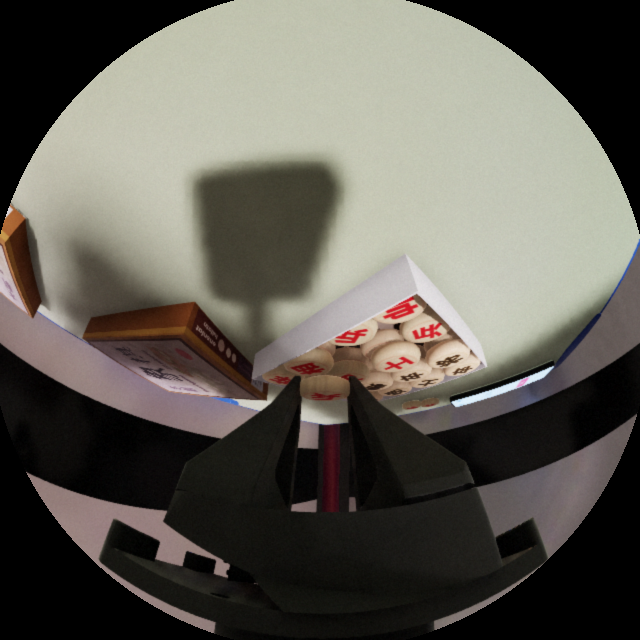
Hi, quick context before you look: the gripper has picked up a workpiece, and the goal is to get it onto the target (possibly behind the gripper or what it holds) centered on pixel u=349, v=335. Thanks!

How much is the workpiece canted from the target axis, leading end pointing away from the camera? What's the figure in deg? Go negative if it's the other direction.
-1

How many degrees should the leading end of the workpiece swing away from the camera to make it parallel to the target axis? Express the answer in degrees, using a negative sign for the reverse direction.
1

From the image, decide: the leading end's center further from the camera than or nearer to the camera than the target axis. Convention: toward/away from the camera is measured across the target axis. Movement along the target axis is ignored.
further

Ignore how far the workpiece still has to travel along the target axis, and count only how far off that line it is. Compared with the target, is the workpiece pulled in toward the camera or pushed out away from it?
Pushed out
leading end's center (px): (324, 381)
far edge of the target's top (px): (348, 347)
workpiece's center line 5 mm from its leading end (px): (324, 391)
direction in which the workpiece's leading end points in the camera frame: [0.01, -0.85, 0.53]
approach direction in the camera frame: [0.01, -0.84, 0.55]
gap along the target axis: 14.9 mm
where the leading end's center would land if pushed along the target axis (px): (324, 355)
